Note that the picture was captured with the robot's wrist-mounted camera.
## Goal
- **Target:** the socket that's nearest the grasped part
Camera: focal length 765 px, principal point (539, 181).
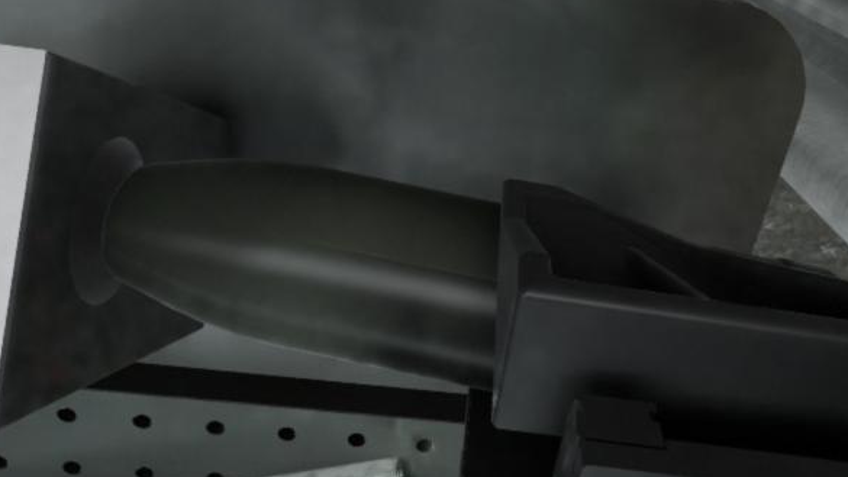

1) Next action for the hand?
Swing the grasped part's back end 5.3° up in the image and 5.4° away from the camera, pivoting on its leading end. Move the grasped part 0.6 mm down in the image and 4.3 mm away from the camera. Then slide it straight in.

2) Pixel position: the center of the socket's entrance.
(111, 220)

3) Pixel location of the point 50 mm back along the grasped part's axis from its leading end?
(362, 267)

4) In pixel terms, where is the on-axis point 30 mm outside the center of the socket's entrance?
(253, 236)

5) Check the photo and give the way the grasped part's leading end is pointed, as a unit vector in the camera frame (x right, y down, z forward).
[-0.98, -0.20, -0.01]

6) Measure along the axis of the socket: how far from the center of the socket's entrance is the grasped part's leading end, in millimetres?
5.8 mm

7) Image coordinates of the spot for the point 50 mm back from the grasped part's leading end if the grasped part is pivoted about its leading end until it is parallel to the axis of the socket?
(369, 246)

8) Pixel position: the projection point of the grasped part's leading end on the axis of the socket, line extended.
(139, 223)

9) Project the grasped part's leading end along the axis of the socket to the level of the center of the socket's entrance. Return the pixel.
(103, 216)
